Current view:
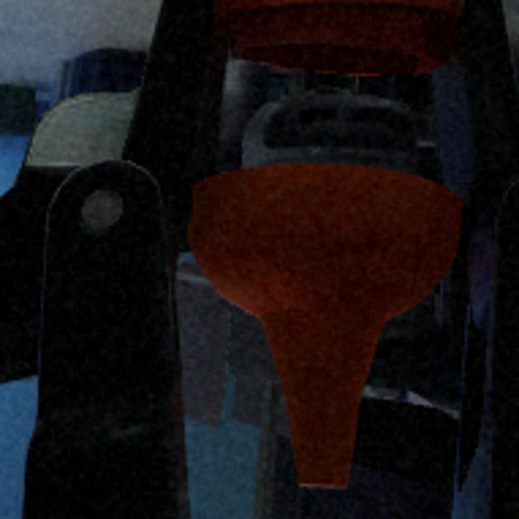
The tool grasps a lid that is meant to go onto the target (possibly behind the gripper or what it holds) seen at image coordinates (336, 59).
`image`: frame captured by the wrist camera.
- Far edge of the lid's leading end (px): (322, 240)
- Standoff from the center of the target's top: 18.0 mm
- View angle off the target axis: 82°
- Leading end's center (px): (323, 204)
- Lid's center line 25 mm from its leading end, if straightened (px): (310, 435)
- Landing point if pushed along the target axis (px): (332, 59)
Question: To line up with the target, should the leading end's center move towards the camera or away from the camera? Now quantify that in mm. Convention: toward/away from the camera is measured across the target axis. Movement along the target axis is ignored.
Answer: Hard to tell from this view: probably between 4.0 mm towards and 7.0 mm away. A closer look or another angle would help.
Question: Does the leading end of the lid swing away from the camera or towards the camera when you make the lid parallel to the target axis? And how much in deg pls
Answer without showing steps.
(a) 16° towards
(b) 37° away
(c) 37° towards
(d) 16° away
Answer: a
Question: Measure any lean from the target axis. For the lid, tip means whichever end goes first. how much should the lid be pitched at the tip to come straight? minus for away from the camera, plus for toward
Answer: +16°
